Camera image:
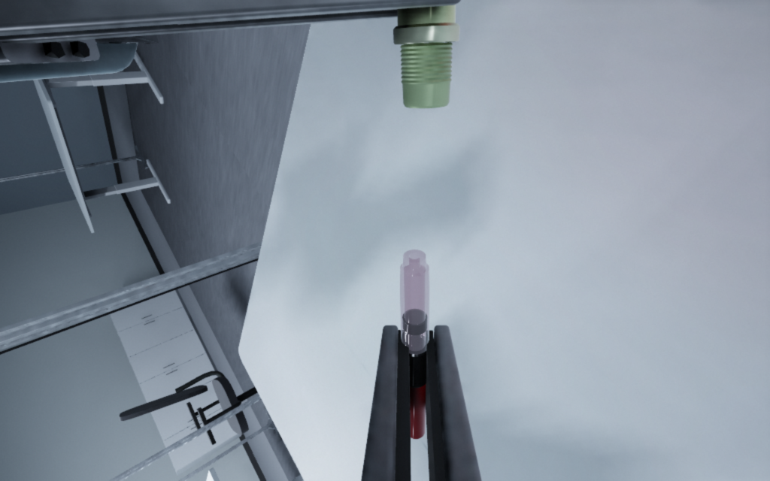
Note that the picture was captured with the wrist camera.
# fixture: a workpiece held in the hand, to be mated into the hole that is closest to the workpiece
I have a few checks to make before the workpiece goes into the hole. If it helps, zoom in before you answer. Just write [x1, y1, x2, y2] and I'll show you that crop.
[130, 20, 560, 450]
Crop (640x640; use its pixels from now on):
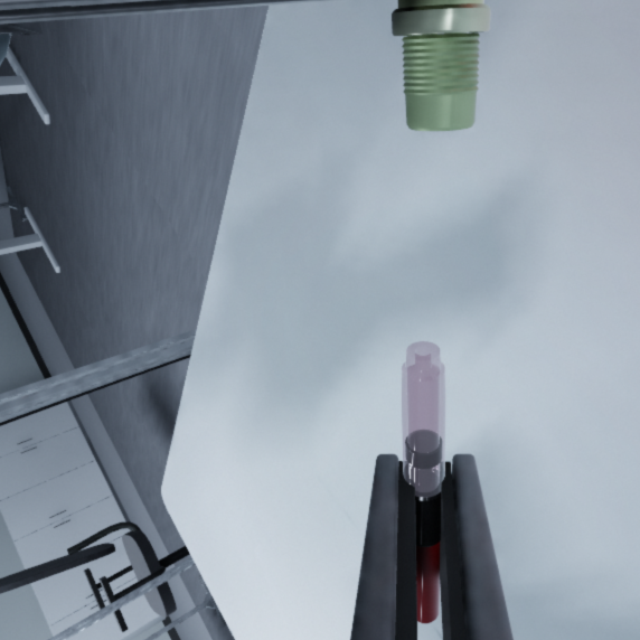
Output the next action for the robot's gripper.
Tilt the workpiece's back end 6° towards the camera, pivoting on its leading end. Shift the workpiece 2.6 mm right and 6.7 mm towards the camera. Then guide it straight in.
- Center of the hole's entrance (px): [440, 126]
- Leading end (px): [423, 350]
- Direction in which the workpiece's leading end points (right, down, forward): [-0.05, -0.84, -0.53]
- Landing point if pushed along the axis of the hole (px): [420, 121]
